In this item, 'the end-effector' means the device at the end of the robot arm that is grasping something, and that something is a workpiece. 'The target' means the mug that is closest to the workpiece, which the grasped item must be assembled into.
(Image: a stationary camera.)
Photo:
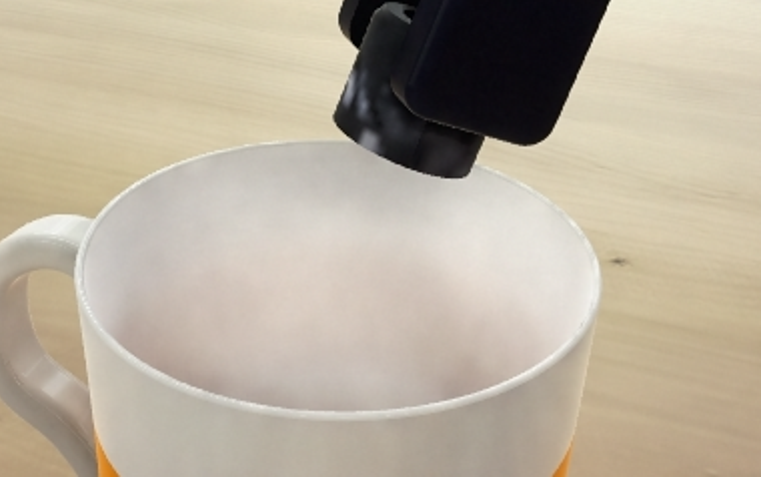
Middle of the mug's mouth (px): (344, 246)
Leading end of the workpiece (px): (401, 142)
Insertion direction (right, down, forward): [-0.07, 0.93, 0.36]
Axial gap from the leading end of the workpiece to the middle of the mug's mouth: 15.3 mm
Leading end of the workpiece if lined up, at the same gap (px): (349, 148)
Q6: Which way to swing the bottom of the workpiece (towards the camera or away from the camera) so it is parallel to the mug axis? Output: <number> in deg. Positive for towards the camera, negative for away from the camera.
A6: -7.6
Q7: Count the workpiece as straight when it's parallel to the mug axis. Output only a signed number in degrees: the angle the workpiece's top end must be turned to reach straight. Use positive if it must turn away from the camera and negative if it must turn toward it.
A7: -7.6
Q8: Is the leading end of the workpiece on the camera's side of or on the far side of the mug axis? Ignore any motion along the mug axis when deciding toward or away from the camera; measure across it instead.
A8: Far side
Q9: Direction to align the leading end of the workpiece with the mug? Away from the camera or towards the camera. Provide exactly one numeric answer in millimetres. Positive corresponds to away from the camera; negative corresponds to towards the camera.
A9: -2.6
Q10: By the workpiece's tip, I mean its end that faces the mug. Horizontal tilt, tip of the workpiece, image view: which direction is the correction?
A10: Right
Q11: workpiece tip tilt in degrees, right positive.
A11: -18.5
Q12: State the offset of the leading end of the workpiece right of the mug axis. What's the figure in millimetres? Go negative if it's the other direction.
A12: +7.1
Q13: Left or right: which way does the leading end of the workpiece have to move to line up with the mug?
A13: Left
